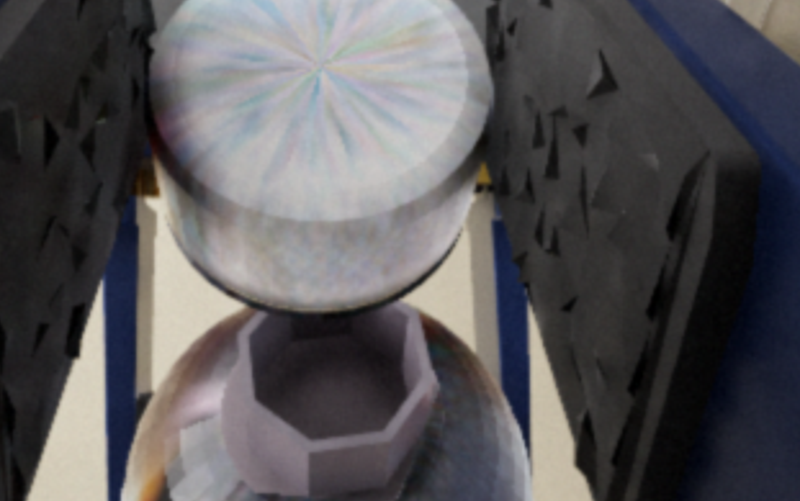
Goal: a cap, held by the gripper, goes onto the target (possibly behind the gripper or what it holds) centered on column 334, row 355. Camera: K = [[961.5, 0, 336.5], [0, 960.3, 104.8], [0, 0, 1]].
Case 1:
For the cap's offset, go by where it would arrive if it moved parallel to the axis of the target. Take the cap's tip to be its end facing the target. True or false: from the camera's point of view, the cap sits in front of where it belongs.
False
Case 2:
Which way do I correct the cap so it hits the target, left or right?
right
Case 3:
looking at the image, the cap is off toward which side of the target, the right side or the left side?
the left side
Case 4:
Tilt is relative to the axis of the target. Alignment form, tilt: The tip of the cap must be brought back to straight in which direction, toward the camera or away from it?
The tip must be brought back 6° toward the camera.
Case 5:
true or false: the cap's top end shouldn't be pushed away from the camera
false
